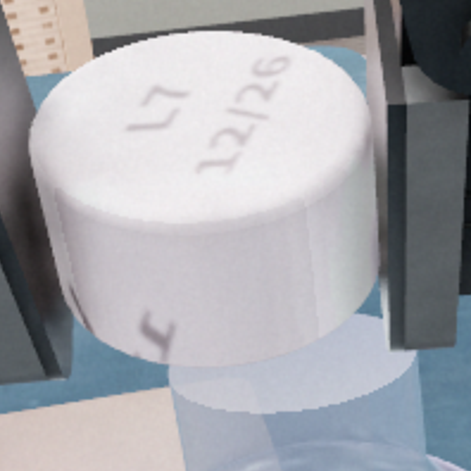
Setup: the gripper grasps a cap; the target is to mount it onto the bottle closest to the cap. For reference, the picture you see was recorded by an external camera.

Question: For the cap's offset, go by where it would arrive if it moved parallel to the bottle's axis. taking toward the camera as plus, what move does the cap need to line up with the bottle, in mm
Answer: +1.5 mm

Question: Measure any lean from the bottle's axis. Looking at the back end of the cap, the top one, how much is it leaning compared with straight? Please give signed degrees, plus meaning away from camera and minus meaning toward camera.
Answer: -19.3°

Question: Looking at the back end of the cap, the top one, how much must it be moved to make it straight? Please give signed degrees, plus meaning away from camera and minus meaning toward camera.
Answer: +19.3°

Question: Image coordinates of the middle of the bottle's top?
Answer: (293, 358)

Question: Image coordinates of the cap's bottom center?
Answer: (222, 261)

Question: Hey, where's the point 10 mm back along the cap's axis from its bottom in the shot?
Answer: (210, 179)

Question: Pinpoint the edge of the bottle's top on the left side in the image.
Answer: (166, 374)

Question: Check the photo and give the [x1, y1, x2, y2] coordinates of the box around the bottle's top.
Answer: [169, 310, 414, 412]

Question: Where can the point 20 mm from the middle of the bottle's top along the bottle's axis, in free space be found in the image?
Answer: (269, 171)

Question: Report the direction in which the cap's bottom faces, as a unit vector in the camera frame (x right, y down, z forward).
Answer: [-0.01, 0.67, 0.74]

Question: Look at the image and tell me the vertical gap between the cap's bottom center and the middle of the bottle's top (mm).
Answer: 10.9

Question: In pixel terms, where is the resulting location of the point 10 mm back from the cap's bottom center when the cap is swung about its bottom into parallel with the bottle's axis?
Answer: (207, 164)

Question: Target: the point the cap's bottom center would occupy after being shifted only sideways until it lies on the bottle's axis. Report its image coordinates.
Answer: (280, 259)

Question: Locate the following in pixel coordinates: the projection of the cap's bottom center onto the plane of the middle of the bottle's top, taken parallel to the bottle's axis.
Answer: (236, 359)
